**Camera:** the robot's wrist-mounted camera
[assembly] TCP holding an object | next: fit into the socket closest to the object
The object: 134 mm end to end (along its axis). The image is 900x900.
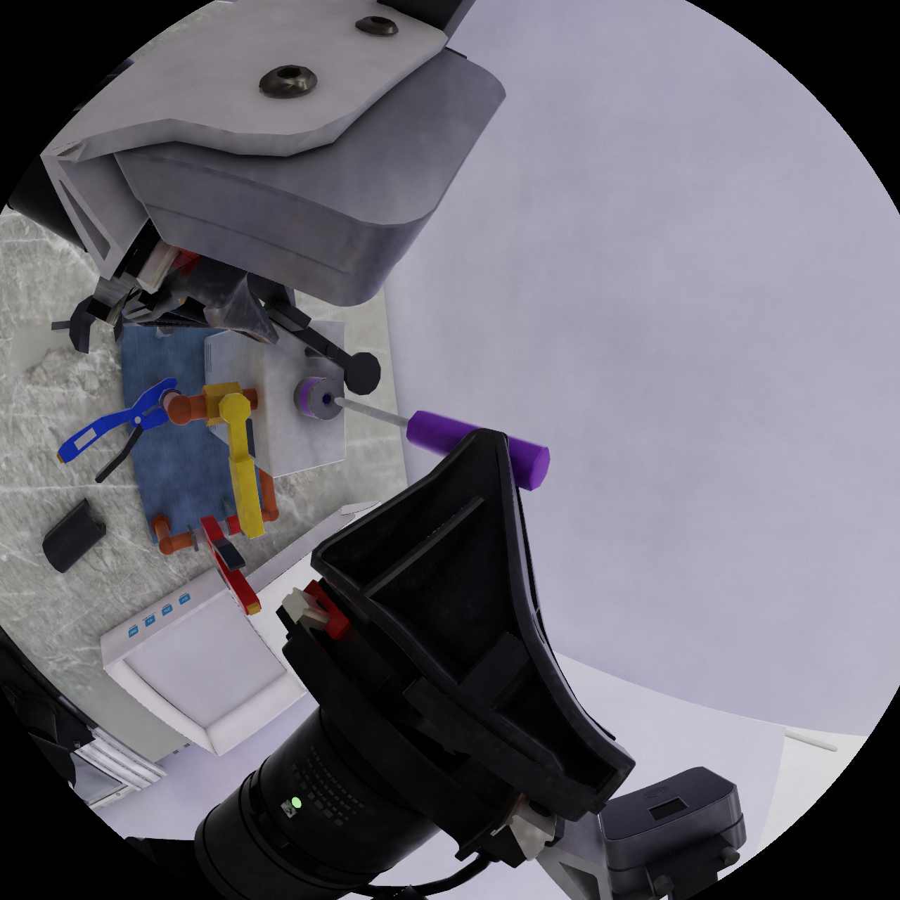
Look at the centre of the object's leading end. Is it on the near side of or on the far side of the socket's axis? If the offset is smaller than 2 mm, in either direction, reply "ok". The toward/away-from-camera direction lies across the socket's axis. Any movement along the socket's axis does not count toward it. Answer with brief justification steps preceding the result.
Leading end at (335, 399), socket at (327, 399)
Gap along the axis ≈ 18.3 mm
Pushed straight in, it lands at (320, 397)
Its miss has a component of 7.3 px to the near side
Scale that way ≈ 1.27 px/mm
Offset = 7.3 / 1.27 = 5.7 mm
So: Near side

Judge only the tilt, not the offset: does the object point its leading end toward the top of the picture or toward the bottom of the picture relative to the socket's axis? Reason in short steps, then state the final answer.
Leading end at (335, 399)
50 mm back along its center line: (389, 418)
If it were straight, that would be at (389, 410)
The difference has a component of 7.6 px toward the bottom of the picture
At about 1.96 px/mm, that's 7.6 / 1.96 = 3.9 mm
Its back end leans asin(3.9 / 50) = 4° that way, so its leading end points toward the top of the picture
So: Up

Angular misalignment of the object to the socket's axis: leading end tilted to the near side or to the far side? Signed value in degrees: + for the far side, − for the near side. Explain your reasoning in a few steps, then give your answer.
If it were straight, the object would be seen about 34° from end-on
It's seen about 36° from end-on
Its back end leans 36 - 34 = 2° to the far side, so its leading end points to the near side
So: -2

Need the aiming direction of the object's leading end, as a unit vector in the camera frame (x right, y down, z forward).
[-0.78, -0.28, 0.56]
